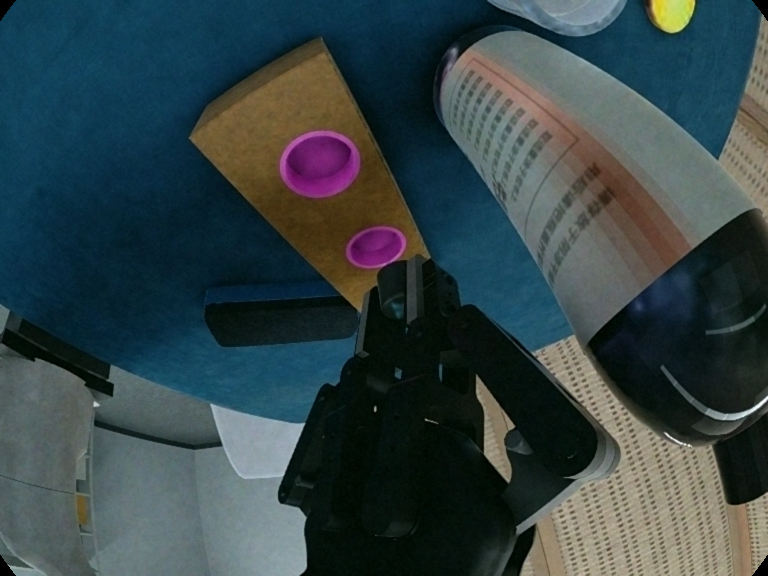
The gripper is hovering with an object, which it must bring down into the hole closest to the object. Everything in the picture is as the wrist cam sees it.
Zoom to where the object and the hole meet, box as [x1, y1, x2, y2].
[310, 190, 430, 310]
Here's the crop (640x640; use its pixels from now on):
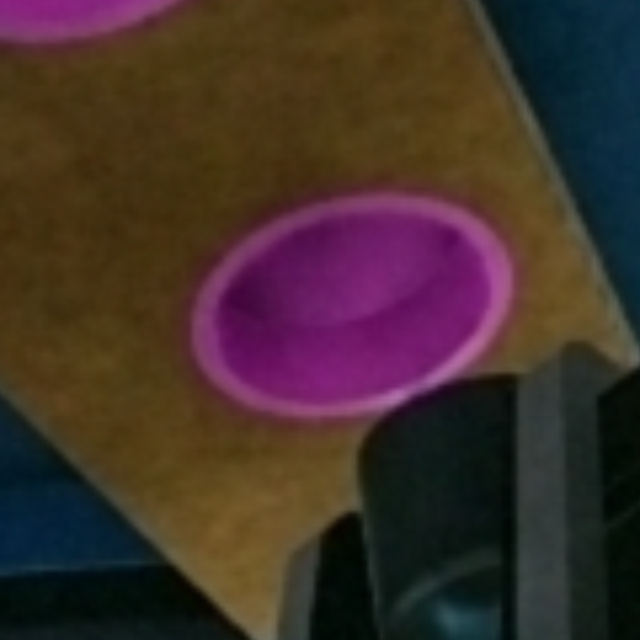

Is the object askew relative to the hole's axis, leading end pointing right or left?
right

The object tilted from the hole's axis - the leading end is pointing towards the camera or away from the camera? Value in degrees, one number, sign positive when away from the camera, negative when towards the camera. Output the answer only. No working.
1

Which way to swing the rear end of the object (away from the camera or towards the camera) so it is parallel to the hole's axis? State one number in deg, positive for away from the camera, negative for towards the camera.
1

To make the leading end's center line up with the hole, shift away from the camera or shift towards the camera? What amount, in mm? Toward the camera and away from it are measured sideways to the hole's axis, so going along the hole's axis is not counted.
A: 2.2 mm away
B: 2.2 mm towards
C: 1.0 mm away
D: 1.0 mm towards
A
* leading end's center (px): (479, 453)
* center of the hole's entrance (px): (353, 312)
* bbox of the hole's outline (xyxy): [213, 211, 490, 403]
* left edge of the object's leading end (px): (356, 480)
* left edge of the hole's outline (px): (218, 353)
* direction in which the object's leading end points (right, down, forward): [-0.13, -0.82, 0.56]
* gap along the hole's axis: 21.7 mm
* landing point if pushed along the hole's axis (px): (424, 276)
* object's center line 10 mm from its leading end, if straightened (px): (508, 545)
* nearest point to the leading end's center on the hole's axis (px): (402, 490)
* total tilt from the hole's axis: 5°
